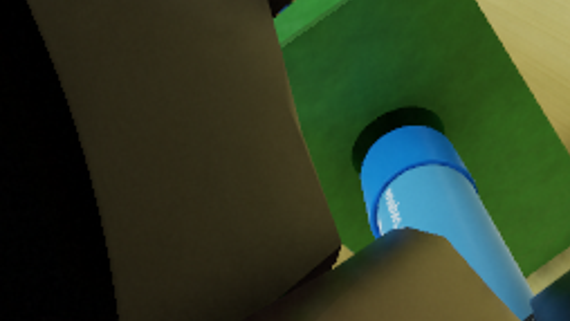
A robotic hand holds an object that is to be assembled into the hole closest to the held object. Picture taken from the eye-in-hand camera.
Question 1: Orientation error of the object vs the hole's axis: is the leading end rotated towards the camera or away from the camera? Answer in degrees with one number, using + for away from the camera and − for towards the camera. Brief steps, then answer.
If it were straight, the object would be seen about 48° from end-on
It's seen about 30° from end-on
Its back end leans 48 - 30 = 18° towards the camera, so its leading end points away from the camera
So: 18
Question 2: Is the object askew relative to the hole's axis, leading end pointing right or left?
Right
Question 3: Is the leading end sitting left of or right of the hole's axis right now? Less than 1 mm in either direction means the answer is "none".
none
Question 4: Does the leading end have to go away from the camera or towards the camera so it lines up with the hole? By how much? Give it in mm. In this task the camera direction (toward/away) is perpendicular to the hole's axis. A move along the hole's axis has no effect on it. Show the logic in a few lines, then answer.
Leading end at [409, 170], hole at [399, 145]
Gap along the axis ≈ 12.2 mm
Pushed straight in, it lands at [395, 140]
Its miss has a component of 6.3 px towards the camera
Scale that way ≈ 2.48 px/mm
Offset = 6.3 / 2.48 = 2.5 mm
So: 2.5 mm away
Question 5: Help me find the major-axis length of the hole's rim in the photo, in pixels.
100
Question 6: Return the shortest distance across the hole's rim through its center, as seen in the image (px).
68
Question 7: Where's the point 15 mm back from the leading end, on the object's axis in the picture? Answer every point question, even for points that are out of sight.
[421, 198]
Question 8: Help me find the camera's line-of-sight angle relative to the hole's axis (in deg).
46
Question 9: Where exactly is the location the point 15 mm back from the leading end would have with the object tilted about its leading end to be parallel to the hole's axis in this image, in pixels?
[429, 211]
